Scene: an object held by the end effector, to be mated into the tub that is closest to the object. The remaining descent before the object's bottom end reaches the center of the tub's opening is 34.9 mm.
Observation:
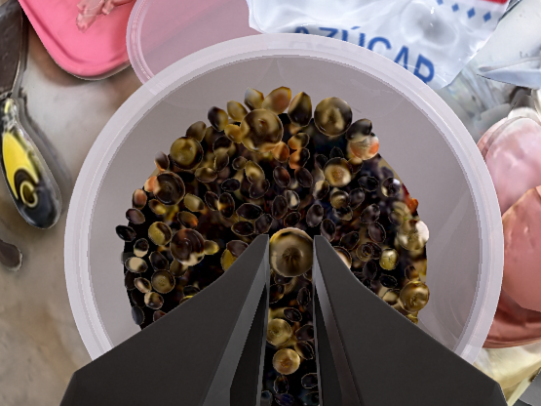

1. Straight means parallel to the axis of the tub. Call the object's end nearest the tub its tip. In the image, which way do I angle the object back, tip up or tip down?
Tip down
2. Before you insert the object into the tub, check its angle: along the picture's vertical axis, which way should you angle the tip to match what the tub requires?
Down
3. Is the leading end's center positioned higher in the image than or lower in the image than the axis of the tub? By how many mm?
Higher, 0.9 mm
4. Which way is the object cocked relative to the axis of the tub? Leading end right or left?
Left
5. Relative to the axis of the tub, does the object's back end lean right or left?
Right
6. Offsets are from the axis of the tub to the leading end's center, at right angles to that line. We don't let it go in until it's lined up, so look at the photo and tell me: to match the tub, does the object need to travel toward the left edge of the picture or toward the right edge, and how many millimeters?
Toward the right edge, 3.5 mm
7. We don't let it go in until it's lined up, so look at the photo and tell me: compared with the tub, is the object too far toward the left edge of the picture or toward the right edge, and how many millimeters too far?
Toward the left edge, 3.5 mm
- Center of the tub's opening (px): x=292, y=252
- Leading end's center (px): x=289, y=248
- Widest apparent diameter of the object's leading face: 47 px
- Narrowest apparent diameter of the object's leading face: 43 px
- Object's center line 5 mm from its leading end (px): x=292, y=254
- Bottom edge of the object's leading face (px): x=287, y=270
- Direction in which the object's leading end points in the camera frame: [-0.21, -0.05, 0.98]
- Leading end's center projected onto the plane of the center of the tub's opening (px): x=283, y=249
